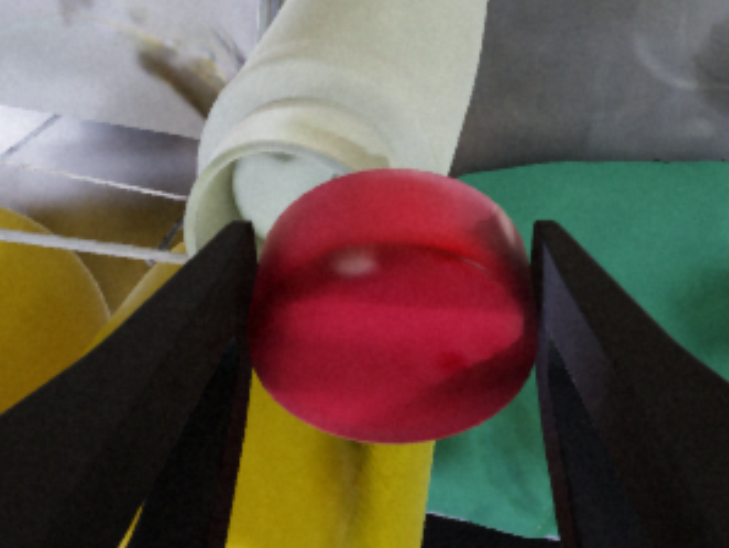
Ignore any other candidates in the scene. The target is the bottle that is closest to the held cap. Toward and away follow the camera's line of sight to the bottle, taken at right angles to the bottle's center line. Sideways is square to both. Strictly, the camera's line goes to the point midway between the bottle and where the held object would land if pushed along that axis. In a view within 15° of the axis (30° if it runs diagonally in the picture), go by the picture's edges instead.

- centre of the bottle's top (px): [283, 239]
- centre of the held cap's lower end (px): [394, 274]
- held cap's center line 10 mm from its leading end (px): [393, 330]
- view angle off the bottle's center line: 34°
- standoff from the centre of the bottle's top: 7.0 mm
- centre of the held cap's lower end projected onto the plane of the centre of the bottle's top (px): [400, 248]
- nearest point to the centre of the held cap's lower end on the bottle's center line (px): [270, 264]
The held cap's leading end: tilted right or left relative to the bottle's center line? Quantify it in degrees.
left, 11°
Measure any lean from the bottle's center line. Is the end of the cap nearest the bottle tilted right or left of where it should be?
left
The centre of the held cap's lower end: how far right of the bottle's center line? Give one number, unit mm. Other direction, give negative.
17.2
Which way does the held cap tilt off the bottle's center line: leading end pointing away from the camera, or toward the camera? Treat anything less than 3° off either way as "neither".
toward
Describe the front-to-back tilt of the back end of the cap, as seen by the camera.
Leaning away from the camera
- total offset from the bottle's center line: 18.3 mm
